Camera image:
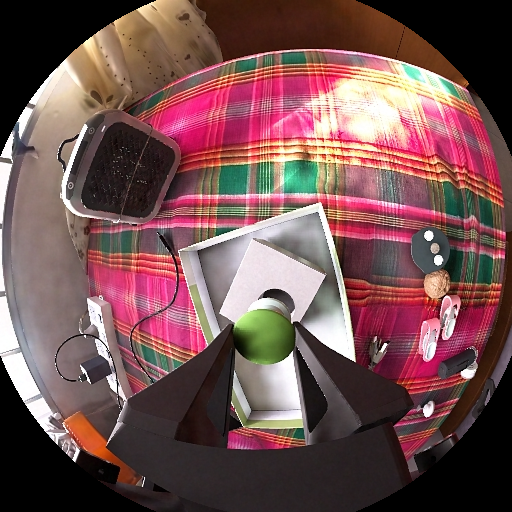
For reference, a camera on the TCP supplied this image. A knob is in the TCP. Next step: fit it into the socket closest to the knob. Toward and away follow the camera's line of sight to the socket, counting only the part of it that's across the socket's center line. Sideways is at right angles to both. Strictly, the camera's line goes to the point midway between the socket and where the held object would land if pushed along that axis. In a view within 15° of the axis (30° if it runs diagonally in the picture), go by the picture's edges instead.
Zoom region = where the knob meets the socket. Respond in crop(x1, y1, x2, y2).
crop(220, 270, 320, 370)
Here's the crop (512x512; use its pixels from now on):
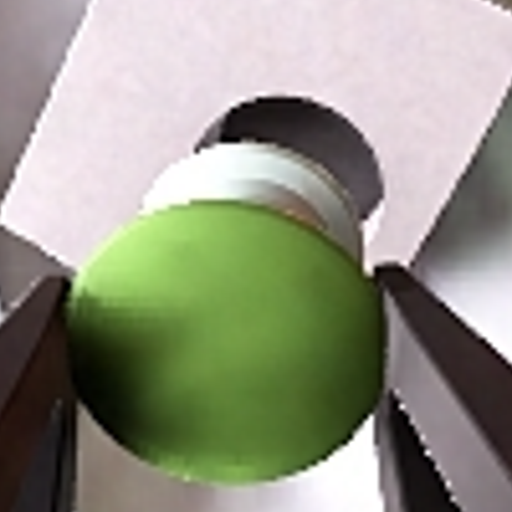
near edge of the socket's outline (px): [333, 109]
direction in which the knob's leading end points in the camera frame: [0.15, -0.07, 0.99]
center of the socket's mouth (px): [283, 191]
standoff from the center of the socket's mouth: 31 mm
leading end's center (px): [249, 249]
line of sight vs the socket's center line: 21°
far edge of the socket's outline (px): [236, 267]
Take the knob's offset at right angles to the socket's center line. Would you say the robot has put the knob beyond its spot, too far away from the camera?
No
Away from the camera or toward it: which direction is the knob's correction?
Away from the camera.
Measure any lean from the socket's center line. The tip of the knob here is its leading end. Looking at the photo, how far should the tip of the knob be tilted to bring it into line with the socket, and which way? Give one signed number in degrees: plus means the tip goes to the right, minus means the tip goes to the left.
7°
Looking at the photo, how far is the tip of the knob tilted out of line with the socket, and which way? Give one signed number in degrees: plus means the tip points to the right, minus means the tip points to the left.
-7°
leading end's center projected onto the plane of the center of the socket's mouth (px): [291, 180]
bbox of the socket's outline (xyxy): [188, 95, 383, 282]
